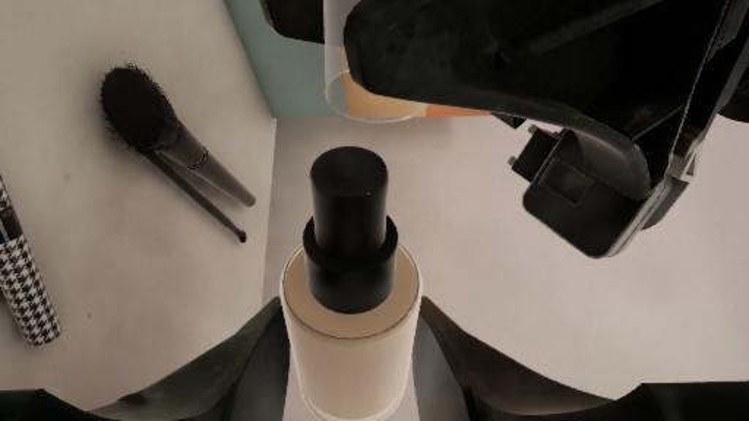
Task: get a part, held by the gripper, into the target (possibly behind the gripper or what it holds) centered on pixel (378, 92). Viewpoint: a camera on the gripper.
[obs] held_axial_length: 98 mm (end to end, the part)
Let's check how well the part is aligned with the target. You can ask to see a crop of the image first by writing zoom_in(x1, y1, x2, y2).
zoom_in(140, 0, 550, 410)
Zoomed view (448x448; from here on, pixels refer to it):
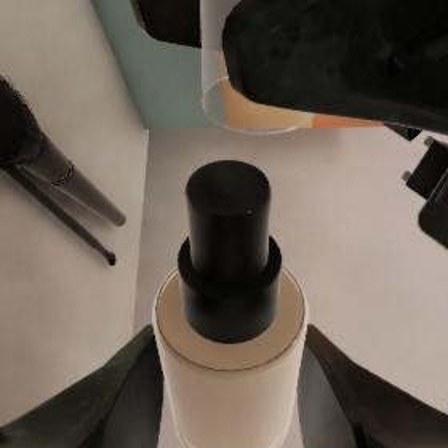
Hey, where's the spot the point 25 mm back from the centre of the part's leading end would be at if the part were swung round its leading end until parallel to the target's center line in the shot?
(229, 272)
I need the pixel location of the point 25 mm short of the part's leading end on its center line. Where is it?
(229, 269)
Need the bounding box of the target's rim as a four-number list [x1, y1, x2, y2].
[204, 74, 315, 132]
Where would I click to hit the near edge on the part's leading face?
(227, 215)
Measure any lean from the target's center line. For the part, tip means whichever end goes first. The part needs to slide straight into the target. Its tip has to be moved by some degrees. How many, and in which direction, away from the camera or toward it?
2 degrees, away from the camera.
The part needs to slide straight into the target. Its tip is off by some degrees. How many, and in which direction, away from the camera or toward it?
2 degrees, toward the camera.
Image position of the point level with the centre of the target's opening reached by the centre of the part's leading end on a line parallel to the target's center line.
(227, 146)
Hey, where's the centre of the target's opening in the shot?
(259, 101)
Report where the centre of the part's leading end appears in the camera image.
(228, 184)
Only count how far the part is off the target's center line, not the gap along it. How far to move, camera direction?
15 mm away from the camera.
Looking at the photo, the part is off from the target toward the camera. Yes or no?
Yes
